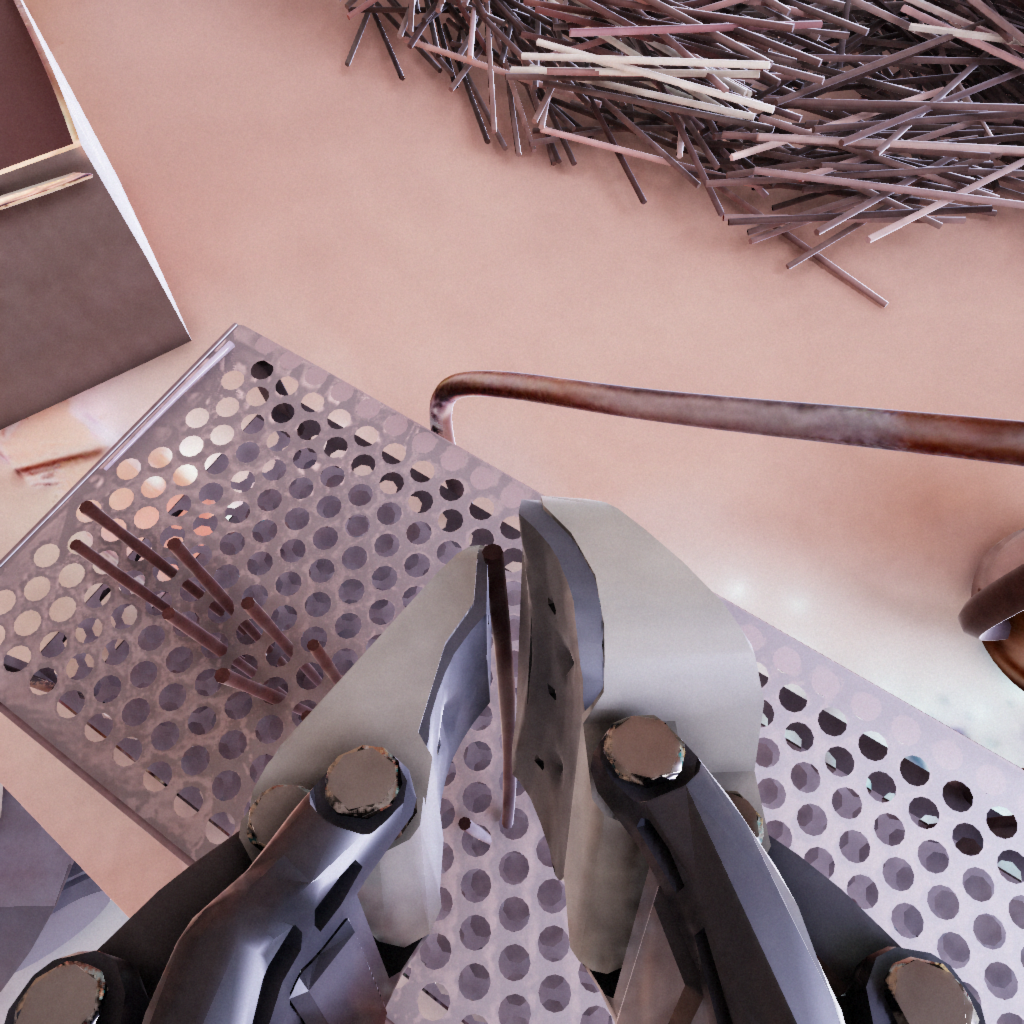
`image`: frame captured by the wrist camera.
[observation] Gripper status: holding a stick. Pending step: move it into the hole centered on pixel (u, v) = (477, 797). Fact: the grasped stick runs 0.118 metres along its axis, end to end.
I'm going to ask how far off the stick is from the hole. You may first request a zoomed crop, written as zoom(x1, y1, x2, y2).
zoom(430, 750, 570, 890)
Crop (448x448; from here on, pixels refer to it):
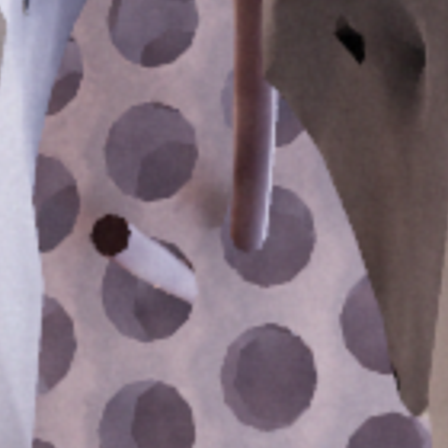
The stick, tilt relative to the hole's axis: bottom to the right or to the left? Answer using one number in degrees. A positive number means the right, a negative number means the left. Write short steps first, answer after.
Bottom at [248, 235]
30 mm back along its center line: [241, 96]
If it were straight, that would be at [237, 214]
The difference has a component of 2.8 px to the right
At about 13.8 px/mm, that's 2.8 / 13.8 = 0.2 mm
Its upper end leans asin(0.2 / 30) = 0° that way
So: 0
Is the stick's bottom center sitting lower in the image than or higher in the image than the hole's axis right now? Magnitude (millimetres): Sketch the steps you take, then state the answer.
Bottom at [248, 235], hole at [151, 151]
Gap along the axis ≈ 3.8 mm
Pushed straight in, it lands at [249, 237]
Its miss has a component of 86.7 px toward the bottom of the picture
Scale that way ≈ 12.65 px/mm
Offset = 86.7 / 12.65 = 6.9 mm
So: 6.9 mm lower
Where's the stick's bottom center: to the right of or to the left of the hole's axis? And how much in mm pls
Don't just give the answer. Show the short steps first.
Bottom at [248, 235], hole at [151, 151]
Gap along the axis ≈ 3.8 mm
Pushed straight in, it lands at [249, 237]
Its miss has a component of 99.7 px to the right
Scale that way ≈ 11.8 px/mm
Offset = 99.7 / 11.8 = 8.4 mm
So: 8.4 mm right
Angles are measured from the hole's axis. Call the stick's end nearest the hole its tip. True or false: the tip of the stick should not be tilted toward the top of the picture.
False
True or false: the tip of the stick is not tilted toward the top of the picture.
True
